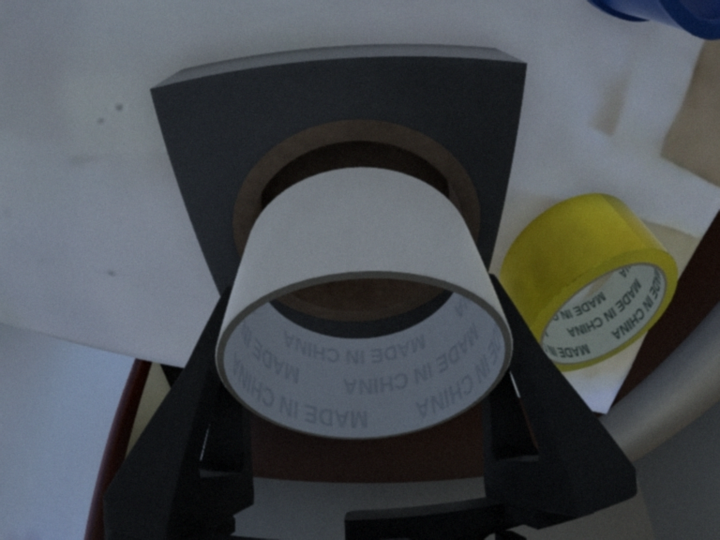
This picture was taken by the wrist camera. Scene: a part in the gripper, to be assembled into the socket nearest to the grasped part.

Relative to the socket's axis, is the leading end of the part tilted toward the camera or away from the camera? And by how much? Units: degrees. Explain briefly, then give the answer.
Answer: If it were straight, the part would be seen about 43° from end-on
It's seen about 41° from end-on
Its tail end leans 43 - 41 = 2° toward the camera, so its leading end points away from the camera
Answer: 2° away

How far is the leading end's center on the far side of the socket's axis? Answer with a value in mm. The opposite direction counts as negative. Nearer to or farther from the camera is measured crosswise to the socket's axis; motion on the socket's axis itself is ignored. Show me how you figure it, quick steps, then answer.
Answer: Leading end at [359, 271], socket at [357, 240]
Gap along the axis ≈ 17.2 mm
Pushed straight in, it lands at [357, 241]
Its miss has a component of 1.3 px away from the camera
Scale that way ≈ 2.04 px/mm
Offset = 1.3 / 2.04 = 0.6 mm
Answer: 0.6
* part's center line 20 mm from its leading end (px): [362, 313]
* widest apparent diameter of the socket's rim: 210 px
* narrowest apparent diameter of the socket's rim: 169 px
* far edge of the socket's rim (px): [362, 310]
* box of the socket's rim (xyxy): [251, 141, 462, 310]
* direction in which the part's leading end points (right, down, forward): [-0.04, -0.66, 0.75]
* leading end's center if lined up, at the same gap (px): [359, 270]
